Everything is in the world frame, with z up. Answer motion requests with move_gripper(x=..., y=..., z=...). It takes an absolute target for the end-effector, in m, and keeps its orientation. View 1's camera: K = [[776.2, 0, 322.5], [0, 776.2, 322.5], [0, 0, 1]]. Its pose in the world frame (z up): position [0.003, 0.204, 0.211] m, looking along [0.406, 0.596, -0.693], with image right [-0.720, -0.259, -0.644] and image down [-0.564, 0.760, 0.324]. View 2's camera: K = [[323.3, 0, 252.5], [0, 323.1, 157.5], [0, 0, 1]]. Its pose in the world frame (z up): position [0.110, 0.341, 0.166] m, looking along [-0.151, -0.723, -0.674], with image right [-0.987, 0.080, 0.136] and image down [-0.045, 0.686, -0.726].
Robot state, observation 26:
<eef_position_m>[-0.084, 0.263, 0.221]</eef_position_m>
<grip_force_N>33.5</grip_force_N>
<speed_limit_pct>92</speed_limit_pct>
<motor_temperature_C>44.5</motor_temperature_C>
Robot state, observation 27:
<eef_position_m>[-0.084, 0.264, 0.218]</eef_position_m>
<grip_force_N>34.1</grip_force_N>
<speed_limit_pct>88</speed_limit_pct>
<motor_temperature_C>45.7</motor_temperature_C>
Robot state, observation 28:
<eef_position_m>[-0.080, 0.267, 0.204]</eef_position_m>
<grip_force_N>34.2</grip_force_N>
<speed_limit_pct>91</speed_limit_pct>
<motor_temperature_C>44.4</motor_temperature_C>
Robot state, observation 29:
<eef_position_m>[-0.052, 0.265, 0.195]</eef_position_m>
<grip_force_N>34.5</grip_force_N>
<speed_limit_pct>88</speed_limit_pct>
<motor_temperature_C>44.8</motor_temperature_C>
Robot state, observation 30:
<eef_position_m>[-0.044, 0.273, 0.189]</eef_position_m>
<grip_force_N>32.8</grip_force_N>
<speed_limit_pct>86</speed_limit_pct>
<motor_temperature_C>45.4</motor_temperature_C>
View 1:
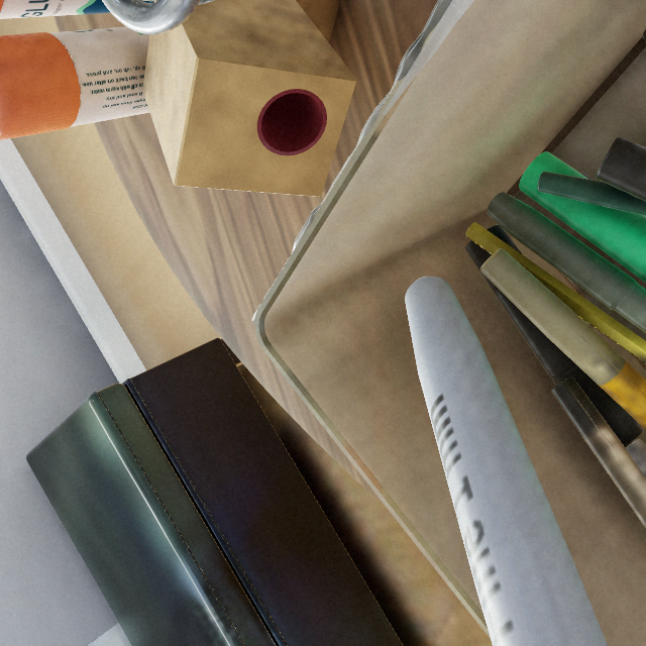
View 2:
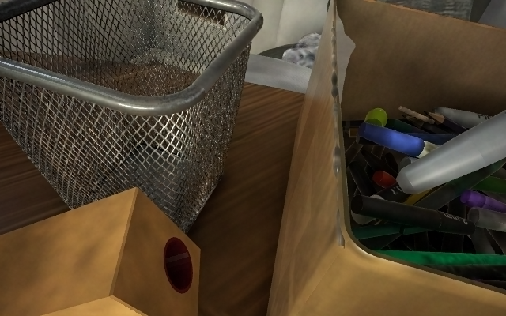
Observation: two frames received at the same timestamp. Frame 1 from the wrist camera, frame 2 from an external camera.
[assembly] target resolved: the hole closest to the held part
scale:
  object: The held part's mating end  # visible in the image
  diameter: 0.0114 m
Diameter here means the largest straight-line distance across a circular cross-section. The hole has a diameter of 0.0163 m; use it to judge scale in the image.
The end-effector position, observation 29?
[-0.052, 0.265, 0.195]
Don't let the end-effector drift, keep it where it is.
move_gripper(x=-0.044, y=0.273, z=0.189)
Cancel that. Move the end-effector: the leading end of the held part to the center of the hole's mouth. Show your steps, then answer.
Now at [-0.044, 0.273, 0.189]
Move by [0.067, 0.006, -0.036]
x: -0.044 + 0.067 = 0.023
y: 0.273 + 0.006 = 0.279
z: 0.189 - 0.036 = 0.153
Answer: move_gripper(x=0.023, y=0.279, z=0.153)
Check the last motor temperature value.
45.4 C
